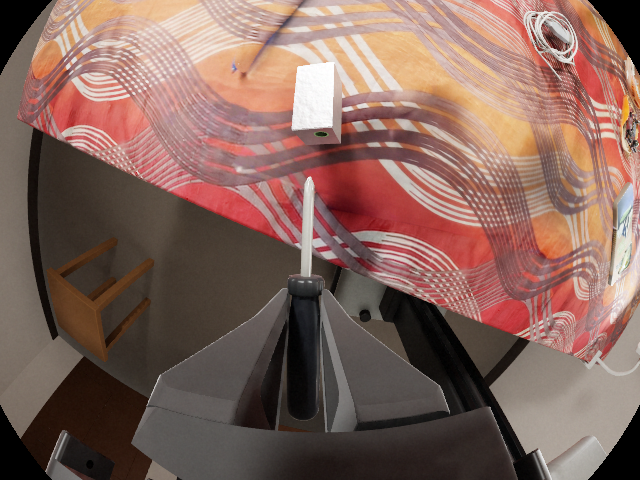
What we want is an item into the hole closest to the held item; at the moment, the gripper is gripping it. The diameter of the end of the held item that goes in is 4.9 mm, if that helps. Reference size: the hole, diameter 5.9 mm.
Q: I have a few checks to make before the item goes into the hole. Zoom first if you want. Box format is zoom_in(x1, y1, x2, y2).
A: zoom_in(220, 90, 370, 240)
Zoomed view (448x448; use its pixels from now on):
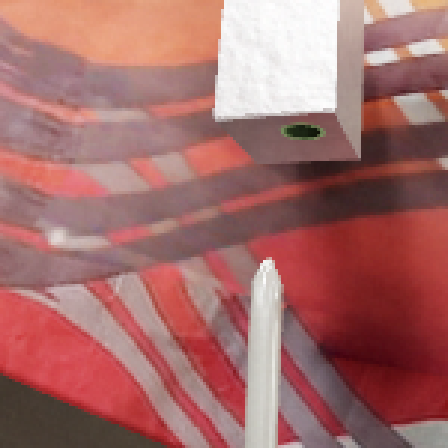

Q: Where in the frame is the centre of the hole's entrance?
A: (302, 132)

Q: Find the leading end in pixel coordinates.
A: (268, 259)

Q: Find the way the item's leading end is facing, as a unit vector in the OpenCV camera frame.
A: [0.04, -1.00, -0.04]

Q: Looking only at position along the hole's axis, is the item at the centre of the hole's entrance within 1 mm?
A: No

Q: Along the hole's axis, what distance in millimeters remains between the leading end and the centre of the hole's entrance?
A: 23 mm

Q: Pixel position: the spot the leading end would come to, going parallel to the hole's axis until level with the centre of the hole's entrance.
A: (275, 122)

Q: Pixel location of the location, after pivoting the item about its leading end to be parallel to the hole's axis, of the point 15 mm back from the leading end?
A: (263, 357)

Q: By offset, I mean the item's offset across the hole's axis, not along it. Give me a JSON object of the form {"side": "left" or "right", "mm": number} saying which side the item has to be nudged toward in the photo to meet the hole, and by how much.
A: {"side": "right", "mm": 4}

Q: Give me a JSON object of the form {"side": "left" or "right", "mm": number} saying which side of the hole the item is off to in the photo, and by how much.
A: {"side": "left", "mm": 4}

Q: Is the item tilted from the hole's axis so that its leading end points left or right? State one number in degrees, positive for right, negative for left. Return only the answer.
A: 0

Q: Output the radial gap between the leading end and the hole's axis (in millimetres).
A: 6
